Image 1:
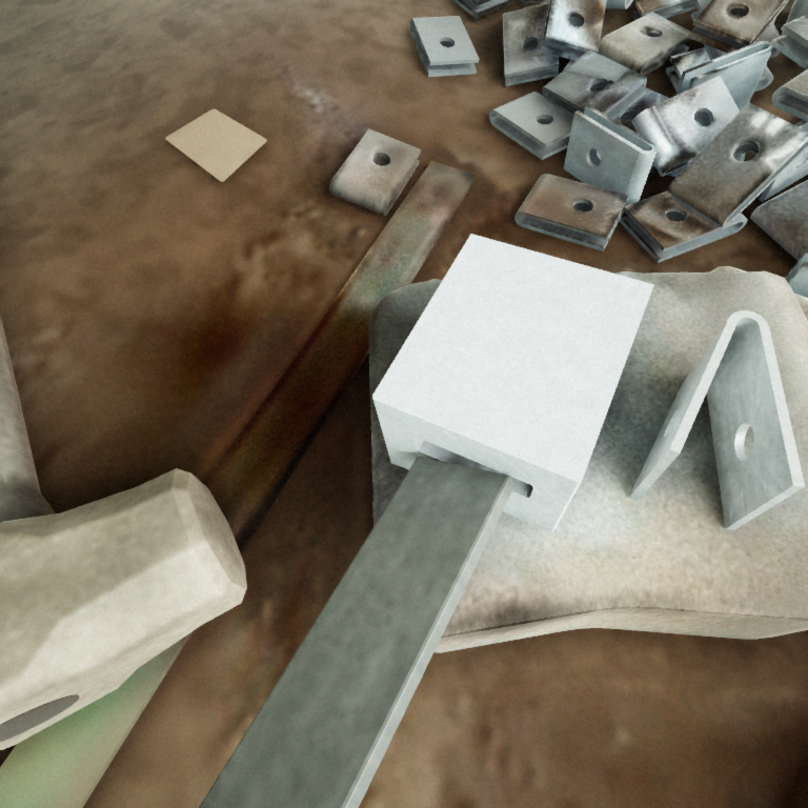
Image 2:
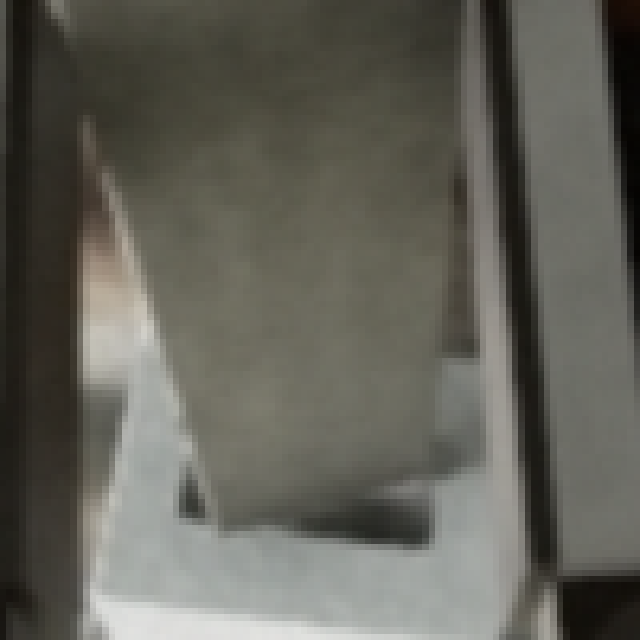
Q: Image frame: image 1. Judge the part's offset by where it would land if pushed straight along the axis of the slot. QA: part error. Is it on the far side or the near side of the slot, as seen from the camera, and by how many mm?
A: Far side, 1 mm
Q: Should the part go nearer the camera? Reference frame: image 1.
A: Yes
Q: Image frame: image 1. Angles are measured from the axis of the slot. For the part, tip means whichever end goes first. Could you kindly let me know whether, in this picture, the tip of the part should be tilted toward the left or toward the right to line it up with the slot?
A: The tip should be tilted toward the left.
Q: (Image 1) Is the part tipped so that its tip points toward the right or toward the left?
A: Its tip points toward the right.
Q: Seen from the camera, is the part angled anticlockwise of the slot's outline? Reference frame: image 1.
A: Yes
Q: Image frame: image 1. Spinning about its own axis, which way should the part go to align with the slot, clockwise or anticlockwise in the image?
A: It should go clockwise.
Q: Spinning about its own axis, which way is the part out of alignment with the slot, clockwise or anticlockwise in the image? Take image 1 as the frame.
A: It's out anticlockwise.
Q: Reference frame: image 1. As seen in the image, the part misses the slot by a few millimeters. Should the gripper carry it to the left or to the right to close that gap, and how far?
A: To the right, 1 mm
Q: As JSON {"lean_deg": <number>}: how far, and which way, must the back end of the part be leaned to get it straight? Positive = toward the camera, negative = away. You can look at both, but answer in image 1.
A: {"lean_deg": -6.1}
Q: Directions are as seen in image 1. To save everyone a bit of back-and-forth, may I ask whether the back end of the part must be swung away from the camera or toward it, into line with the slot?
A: Away
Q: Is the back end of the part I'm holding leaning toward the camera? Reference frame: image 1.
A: Yes.
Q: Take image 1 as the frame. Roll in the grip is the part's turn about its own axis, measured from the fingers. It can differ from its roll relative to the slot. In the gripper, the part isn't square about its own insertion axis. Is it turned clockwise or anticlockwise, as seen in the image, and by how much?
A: anticlockwise, 14.2°
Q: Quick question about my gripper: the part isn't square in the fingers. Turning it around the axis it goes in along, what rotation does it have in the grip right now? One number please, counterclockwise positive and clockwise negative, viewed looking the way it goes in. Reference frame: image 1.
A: 14.2°
